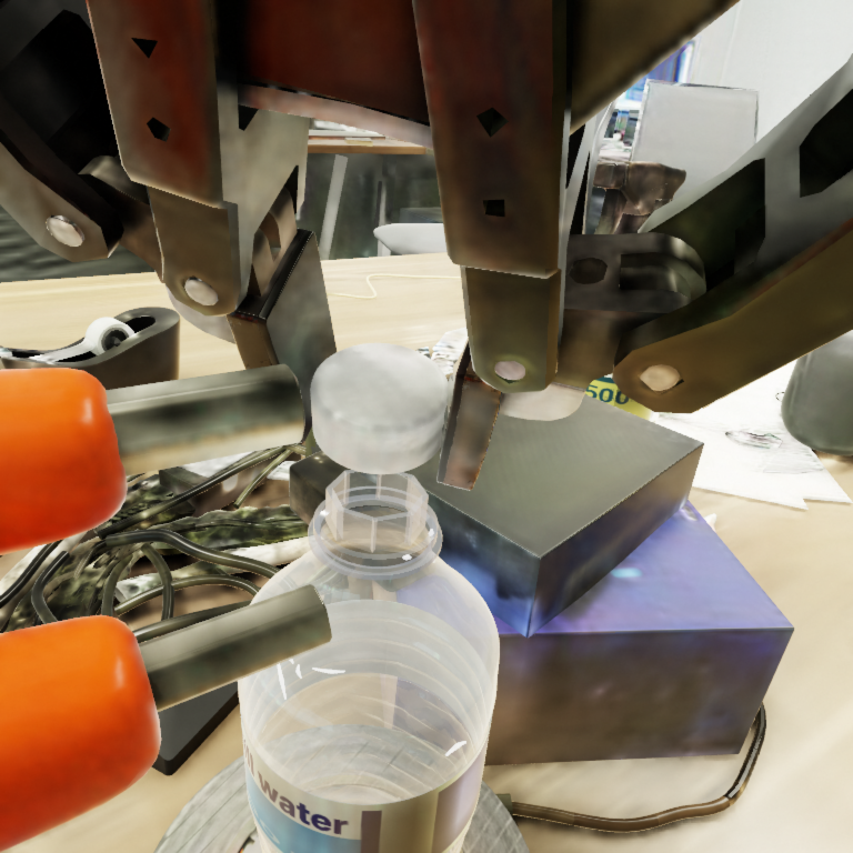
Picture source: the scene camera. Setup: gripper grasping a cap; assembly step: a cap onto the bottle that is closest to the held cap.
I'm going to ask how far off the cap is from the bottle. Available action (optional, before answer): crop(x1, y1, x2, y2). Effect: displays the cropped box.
crop(270, 270, 580, 580)
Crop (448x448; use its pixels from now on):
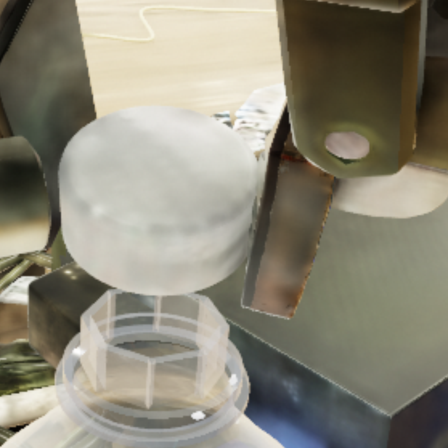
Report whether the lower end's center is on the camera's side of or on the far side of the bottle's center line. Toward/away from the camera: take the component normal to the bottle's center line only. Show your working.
Lower end at (158, 223), bottle at (155, 321)
Gap along the axis ≈ 17.7 mm
Pushed straight on, it lands at (151, 331)
Its miss has a component of 10.8 px towards the camera
Scale that way ≈ 3.78 px/mm
Offset = 10.8 / 3.78 = 2.9 mm
Answer: Camera's side
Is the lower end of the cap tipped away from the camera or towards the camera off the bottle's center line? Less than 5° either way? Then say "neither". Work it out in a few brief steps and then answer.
If it were straight, the cap would be seen about 63° from end-on
It's seen about 47° from end-on
Its top leans 63 - 47 = 16° towards the camera, so its lower end points away from the camera
Answer: Away
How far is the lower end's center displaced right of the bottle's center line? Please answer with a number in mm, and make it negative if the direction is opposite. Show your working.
Lower end at (158, 223), bottle at (155, 321)
Gap along the axis ≈ 17.7 mm
Pushed straight on, it lands at (151, 331)
Its miss has a component of 3.4 px left
Scale that way ≈ 6.85 px/mm
Offset = 3.4 / 6.85 = 0.5 mm
Answer: -0.5
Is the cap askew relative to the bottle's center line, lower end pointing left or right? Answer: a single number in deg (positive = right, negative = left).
-1
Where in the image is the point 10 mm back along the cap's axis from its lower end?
(163, 167)
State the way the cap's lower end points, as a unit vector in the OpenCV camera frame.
[-0.11, 0.72, 0.68]
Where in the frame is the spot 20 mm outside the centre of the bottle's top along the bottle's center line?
(164, 199)
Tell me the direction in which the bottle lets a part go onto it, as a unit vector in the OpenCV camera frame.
[-0.09, 0.89, 0.46]
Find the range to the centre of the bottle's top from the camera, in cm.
14.5 cm
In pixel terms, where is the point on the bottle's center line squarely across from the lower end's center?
(163, 214)
